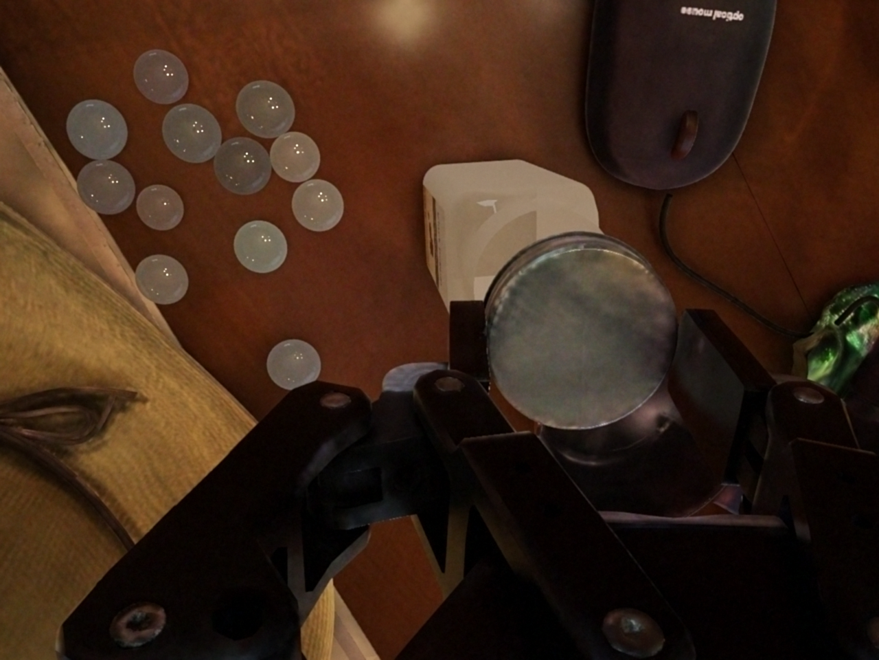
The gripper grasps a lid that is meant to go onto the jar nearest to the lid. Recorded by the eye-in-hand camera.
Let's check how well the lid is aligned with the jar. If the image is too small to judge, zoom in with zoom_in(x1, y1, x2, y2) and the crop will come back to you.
zoom_in(350, 120, 690, 460)
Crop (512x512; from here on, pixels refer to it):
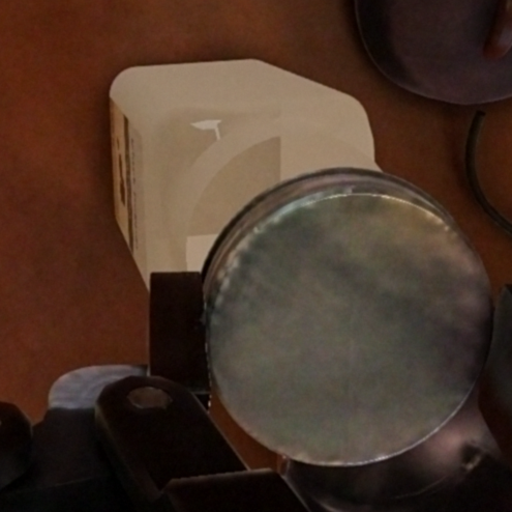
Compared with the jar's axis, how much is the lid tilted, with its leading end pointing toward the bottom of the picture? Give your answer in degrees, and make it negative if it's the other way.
0
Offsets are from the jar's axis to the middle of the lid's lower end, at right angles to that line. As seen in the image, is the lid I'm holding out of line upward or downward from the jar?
downward
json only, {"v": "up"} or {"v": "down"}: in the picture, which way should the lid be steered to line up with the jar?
{"v": "up"}
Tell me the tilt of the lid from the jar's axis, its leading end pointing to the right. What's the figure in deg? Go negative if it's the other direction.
7
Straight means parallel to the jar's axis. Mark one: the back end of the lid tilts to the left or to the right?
left
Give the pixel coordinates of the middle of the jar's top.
(295, 246)
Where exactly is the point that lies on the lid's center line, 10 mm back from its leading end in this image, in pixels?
(347, 331)
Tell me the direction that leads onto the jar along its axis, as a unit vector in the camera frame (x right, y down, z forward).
[-0.12, -0.32, 0.94]
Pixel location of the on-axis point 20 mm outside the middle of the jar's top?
(329, 280)
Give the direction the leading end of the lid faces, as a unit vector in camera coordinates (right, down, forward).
[-0.01, -0.32, 0.95]
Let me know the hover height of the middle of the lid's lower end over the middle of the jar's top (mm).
20 mm
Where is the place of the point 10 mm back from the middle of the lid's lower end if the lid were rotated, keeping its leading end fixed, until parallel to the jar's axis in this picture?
(355, 331)
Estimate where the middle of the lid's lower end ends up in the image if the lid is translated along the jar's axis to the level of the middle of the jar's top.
(300, 272)
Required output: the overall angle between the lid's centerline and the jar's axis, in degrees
7°
